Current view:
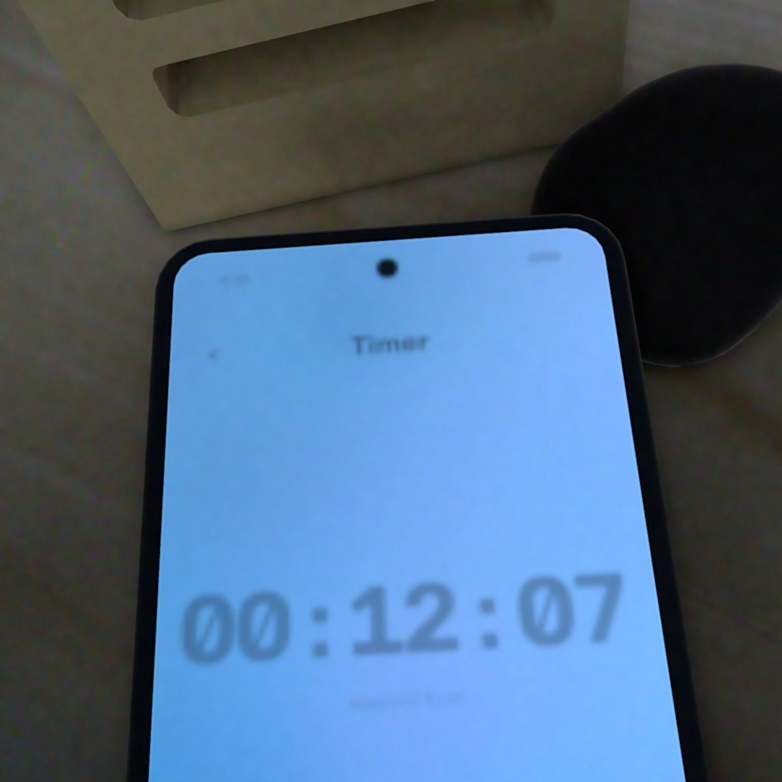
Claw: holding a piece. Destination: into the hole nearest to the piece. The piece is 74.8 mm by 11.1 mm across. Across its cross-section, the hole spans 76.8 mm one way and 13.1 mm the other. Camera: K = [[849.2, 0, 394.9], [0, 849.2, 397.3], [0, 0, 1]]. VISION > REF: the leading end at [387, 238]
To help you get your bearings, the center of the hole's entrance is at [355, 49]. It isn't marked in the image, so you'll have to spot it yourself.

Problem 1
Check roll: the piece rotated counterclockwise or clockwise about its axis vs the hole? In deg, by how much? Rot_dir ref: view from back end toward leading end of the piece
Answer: clockwise, 5 degrees
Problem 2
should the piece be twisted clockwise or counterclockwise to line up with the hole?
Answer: counterclockwise
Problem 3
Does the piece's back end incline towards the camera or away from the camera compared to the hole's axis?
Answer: away
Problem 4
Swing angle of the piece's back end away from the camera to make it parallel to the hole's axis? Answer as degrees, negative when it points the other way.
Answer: -7
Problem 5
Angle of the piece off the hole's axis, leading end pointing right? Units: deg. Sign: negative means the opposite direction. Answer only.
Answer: 6
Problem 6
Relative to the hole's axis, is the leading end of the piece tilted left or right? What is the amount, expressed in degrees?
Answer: right, 6 degrees
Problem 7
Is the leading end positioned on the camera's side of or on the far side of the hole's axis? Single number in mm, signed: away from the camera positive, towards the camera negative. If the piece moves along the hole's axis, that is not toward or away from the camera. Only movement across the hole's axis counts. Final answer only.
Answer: 0.5
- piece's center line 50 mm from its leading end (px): [402, 537]
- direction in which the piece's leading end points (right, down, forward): [-0.05, -0.93, 0.35]
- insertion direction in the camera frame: [-0.14, -0.87, 0.47]
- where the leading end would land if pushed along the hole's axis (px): [353, 52]
